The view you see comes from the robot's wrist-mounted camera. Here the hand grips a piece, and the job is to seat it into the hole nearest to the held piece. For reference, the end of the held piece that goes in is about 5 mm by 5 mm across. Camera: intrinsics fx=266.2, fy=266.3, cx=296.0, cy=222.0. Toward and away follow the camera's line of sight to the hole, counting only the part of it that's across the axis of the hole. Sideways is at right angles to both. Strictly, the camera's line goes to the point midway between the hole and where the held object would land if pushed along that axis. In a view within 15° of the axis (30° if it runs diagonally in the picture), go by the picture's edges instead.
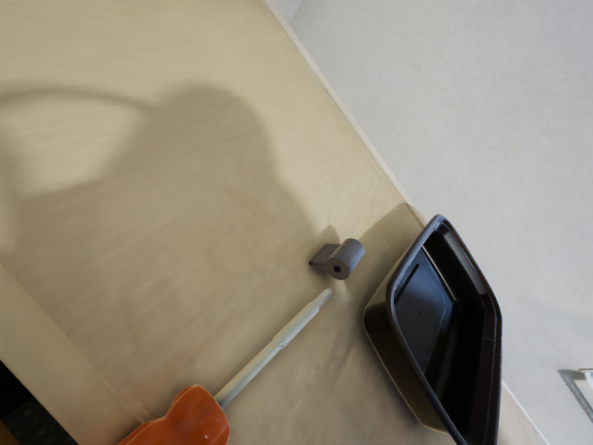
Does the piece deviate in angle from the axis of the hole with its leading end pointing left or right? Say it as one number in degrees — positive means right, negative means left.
6
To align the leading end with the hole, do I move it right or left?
Left
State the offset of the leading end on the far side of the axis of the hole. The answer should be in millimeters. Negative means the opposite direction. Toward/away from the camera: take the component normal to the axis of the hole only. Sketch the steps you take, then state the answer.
Leading end at x=331, y=288, hole at x=337, y=269
Gap along the axis ≈ 18.3 mm
Pushed straight in, it lands at x=342, y=274
Its miss has a component of 0.6 px farther from the camera
Scale that way ≈ 0.96 px/mm
Offset = 0.6 / 0.96 = 0.6 mm
Answer: 0.6
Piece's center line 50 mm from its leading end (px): x=286, y=335
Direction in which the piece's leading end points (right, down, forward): [0.62, -0.35, 0.71]
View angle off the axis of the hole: 44 degrees
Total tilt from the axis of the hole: 6 degrees
